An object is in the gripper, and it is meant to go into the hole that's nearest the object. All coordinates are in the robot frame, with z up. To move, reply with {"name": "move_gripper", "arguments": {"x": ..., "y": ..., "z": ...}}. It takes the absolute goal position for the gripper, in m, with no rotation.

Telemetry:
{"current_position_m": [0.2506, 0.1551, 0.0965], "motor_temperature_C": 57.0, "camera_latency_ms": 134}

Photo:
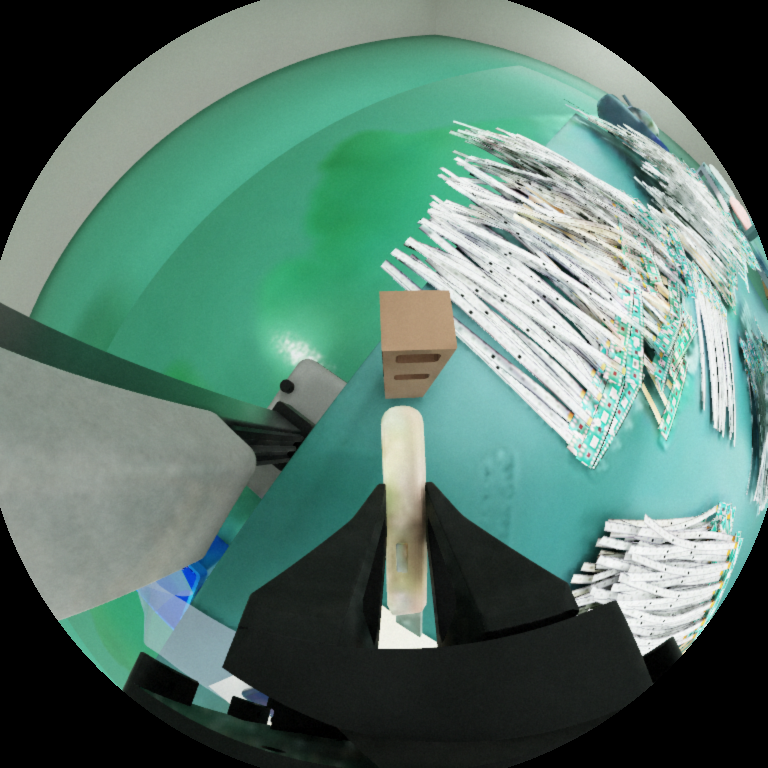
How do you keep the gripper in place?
{"name": "move_gripper", "arguments": {"x": 0.2506, "y": 0.1551, "z": 0.0965}}
